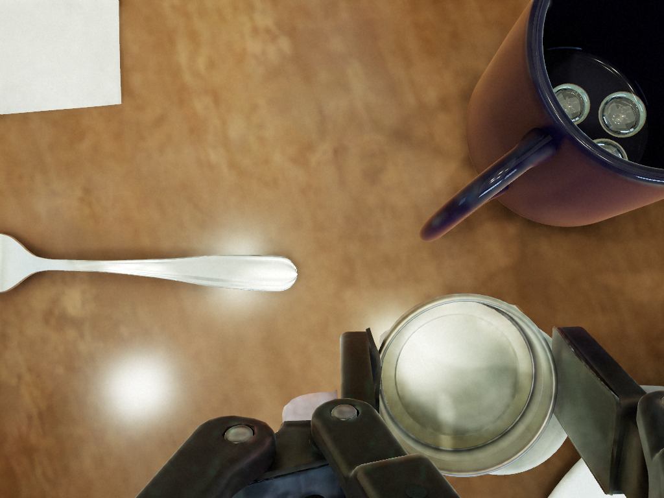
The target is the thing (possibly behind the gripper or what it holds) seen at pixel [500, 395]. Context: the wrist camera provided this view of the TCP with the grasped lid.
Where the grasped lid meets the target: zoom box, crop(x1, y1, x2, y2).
crop(254, 88, 664, 498)
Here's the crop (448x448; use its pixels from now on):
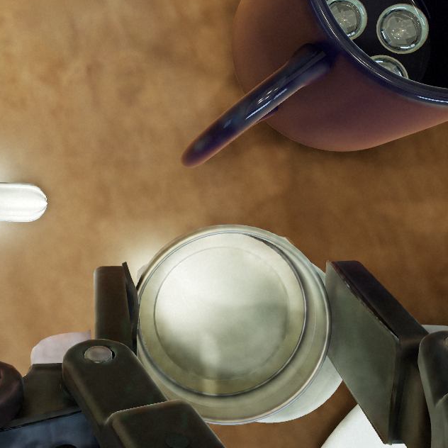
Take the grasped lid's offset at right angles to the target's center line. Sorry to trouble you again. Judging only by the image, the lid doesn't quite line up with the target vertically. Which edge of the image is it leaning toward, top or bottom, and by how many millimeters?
Top, 6.0 mm
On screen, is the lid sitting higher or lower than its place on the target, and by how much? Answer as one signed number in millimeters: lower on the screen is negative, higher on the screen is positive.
+6.0 mm
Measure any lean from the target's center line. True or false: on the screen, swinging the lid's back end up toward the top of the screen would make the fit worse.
False
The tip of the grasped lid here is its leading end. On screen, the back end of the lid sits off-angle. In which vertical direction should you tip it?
Up
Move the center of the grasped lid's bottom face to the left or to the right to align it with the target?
Right
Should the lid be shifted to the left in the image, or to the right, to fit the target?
It should be shifted to the right.
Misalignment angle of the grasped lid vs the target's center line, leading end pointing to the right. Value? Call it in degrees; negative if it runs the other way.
0
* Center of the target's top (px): [269, 335]
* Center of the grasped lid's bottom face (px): [220, 312]
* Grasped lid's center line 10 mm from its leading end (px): [229, 325]
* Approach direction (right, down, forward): [0.00, 0.10, 1.00]
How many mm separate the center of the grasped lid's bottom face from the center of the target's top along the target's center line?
Hard to tell from nearly end-on: probably 0 to 20 mm. A look from the side would settle it.
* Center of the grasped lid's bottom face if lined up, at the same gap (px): [275, 338]
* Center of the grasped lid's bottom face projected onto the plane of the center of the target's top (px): [216, 310]
